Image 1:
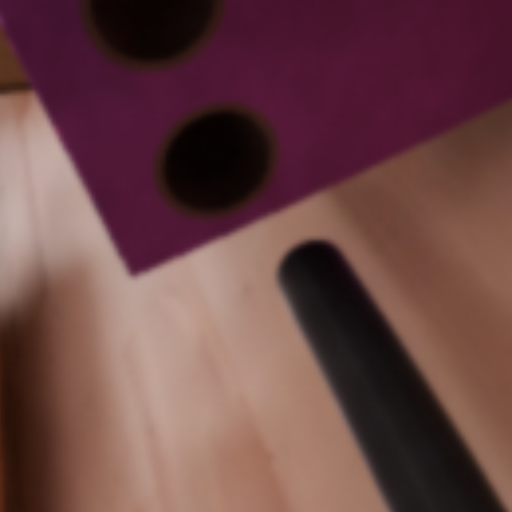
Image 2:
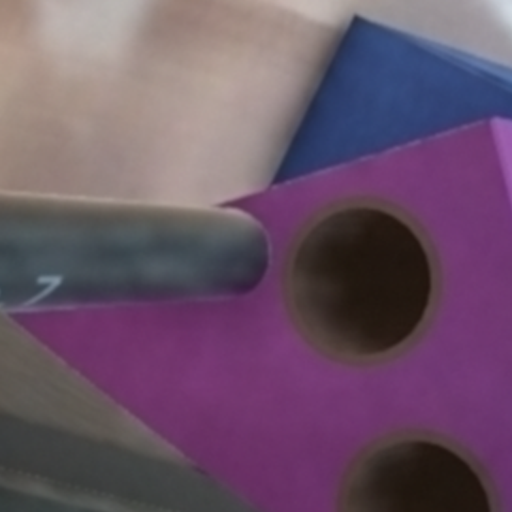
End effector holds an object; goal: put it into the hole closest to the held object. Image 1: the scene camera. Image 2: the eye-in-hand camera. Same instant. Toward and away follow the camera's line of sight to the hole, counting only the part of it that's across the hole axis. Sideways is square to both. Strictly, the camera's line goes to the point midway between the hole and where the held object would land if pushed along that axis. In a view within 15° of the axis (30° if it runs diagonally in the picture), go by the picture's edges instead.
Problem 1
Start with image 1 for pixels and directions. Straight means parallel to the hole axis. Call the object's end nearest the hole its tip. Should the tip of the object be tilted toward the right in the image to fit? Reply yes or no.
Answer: no

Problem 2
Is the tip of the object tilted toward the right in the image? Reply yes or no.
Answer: yes

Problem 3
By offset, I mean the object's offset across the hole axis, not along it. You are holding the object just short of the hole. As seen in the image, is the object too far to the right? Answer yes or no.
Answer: Yes

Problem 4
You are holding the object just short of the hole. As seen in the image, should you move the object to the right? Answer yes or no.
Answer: No

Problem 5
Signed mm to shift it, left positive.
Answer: 2 mm

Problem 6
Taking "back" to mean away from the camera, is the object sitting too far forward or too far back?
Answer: too far back

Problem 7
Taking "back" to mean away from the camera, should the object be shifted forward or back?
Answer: forward
